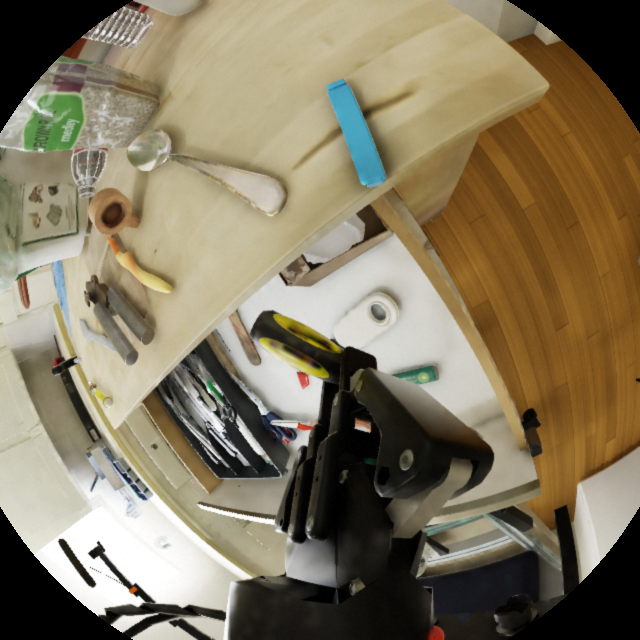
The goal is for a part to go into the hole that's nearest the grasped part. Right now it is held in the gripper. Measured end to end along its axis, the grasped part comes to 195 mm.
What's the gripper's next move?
Swing the part's tail end 10° toward the bottom of the picture and 9° to the near side, pivoting on its leading end. Shift the part 15.1 mm toward the bottom of the picture and 15.6 mm to the near side. Then slide it straight in.
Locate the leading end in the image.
(255, 322)
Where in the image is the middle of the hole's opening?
(113, 215)
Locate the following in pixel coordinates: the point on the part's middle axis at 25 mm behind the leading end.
(290, 341)
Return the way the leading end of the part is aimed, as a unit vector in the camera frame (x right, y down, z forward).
[-0.88, -0.48, -0.02]
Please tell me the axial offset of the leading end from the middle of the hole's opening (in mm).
180.0
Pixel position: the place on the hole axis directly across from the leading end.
(232, 335)
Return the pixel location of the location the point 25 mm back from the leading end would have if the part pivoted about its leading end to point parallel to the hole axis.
(286, 347)
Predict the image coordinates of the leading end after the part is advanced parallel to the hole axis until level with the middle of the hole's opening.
(132, 212)
